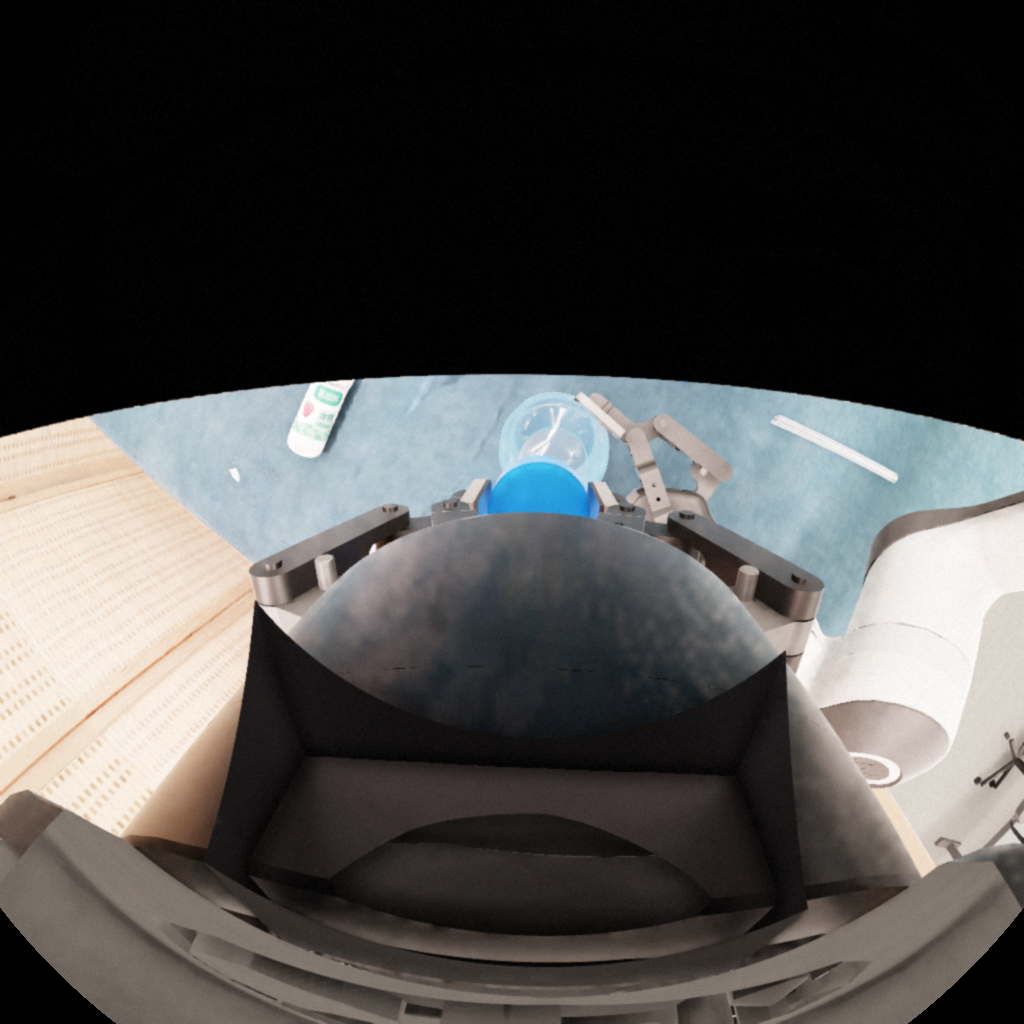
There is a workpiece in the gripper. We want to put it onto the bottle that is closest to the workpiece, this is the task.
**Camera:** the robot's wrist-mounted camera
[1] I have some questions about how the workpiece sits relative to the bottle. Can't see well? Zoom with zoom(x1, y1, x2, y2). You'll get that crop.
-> zoom(420, 360, 640, 580)
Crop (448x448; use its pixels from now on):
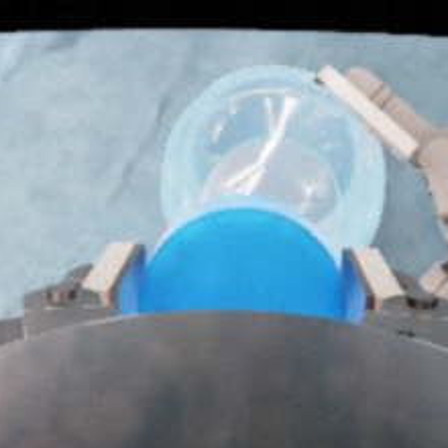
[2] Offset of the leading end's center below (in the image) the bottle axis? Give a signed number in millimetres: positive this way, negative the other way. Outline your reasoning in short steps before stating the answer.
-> Leading end at (243, 290), bottle at (271, 213)
Gap along the axis ≈ 24.6 mm
Pushed straight on, it lands at (246, 265)
Its miss has a component of 52.6 px down in the image
Scale that way ≈ 4.2 px/mm
Offset = 52.6 / 4.2 = 12.5 mm
=> 12.5
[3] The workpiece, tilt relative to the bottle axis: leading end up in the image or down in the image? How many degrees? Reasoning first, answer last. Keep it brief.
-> Leading end at (243, 290)
10 mm back along its center line: (242, 301)
If it were straight, that would be at (241, 301)
The difference has a component of 0.2 px up in the image
At about 4.87 px/mm, that's 0.2 / 4.87 = 0.0 mm
Its back end leans asin(0.0 / 10) = 0° that way
=> 0°
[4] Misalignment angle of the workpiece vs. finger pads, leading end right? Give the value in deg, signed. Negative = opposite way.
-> 0
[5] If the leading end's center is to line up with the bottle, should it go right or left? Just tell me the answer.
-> Right
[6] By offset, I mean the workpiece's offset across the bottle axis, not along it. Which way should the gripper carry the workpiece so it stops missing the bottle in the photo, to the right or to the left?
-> It should carry it to the right.
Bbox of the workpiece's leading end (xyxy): [147, 194, 339, 381]
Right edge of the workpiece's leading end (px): (339, 291)
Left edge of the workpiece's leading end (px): (146, 288)
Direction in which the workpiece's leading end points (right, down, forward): [0.07, -0.25, 0.97]
